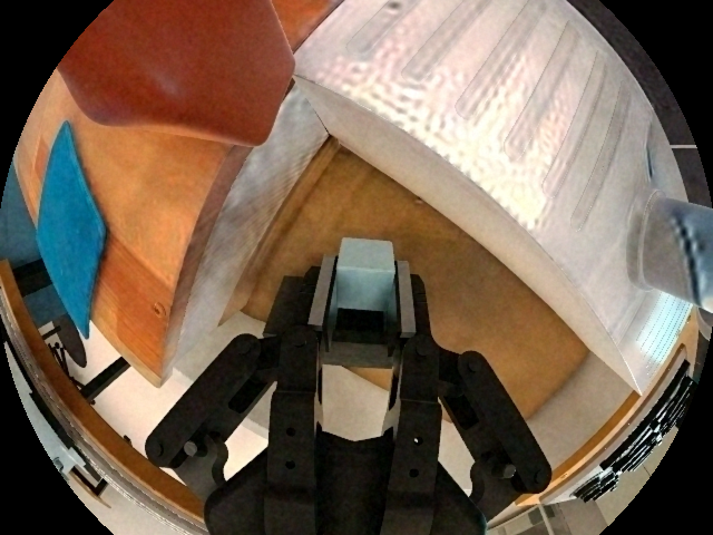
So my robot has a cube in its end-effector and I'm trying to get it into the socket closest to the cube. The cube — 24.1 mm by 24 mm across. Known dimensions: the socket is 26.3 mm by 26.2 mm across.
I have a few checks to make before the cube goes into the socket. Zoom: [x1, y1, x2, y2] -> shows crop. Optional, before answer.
[290, 240, 410, 360]
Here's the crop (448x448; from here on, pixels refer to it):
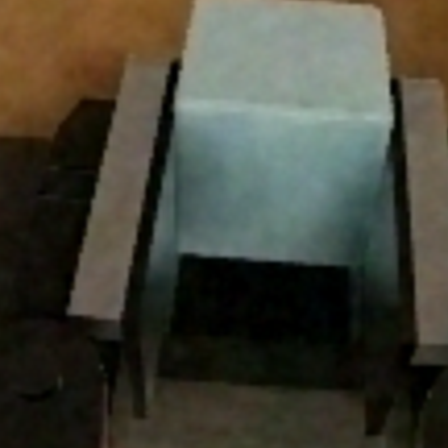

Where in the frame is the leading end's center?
(272, 197)

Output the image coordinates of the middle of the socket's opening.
(263, 258)

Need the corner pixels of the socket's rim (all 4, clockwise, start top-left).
(179, 181), (359, 193), (360, 345), (154, 331)

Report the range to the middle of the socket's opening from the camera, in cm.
12.6 cm

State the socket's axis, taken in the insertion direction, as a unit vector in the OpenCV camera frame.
[-0.02, 0.74, 0.67]

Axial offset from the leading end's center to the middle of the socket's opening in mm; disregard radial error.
7 mm

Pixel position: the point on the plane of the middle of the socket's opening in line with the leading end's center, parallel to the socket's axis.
(270, 233)

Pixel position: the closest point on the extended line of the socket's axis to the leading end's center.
(265, 223)

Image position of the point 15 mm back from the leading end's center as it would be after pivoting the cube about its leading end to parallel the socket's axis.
(276, 115)

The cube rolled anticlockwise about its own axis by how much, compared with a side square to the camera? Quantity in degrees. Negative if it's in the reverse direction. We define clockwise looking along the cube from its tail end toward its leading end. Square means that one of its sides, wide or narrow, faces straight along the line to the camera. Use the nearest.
1.6

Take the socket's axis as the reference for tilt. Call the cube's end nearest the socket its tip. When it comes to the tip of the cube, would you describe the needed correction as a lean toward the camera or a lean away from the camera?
Away

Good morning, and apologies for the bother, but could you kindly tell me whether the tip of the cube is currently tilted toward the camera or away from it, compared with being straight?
Toward

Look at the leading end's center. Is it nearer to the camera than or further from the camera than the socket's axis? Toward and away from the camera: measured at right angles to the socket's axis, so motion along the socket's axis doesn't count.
further

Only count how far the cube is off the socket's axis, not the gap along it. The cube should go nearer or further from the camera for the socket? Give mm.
Nearer, 5 mm.

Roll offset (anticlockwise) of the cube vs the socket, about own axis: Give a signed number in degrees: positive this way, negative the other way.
0.5
